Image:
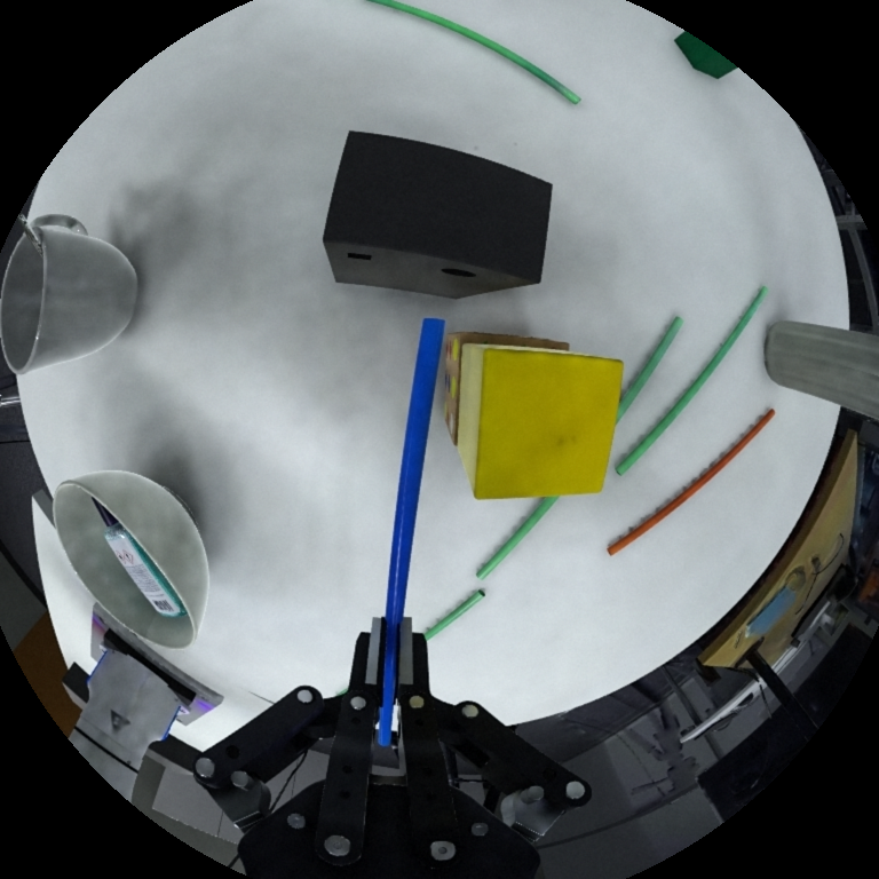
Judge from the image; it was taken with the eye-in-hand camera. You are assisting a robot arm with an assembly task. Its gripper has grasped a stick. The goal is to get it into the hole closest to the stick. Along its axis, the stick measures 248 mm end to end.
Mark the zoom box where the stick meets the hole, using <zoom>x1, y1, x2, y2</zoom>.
<zoom>300, 190, 510, 400</zoom>
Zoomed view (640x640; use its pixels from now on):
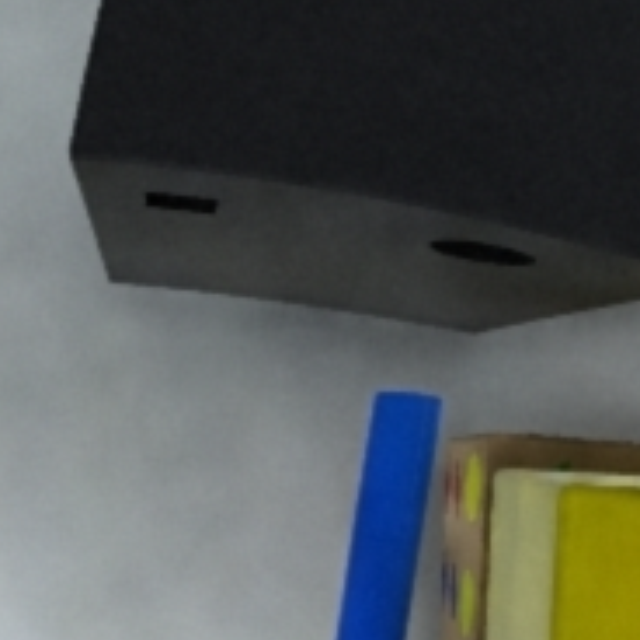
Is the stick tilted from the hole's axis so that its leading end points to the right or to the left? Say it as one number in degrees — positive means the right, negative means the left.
0
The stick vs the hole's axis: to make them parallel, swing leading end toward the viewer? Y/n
yes
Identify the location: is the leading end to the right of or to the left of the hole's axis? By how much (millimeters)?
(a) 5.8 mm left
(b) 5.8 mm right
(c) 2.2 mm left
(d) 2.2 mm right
a
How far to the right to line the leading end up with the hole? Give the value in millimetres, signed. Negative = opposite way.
5.8
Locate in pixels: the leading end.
(408, 396)
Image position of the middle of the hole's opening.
(482, 252)
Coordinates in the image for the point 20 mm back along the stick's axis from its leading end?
(384, 566)
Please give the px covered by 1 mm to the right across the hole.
8.6
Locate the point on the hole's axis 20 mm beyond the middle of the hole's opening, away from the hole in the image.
(456, 416)
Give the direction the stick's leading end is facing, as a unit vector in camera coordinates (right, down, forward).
[0.14, -0.98, -0.16]
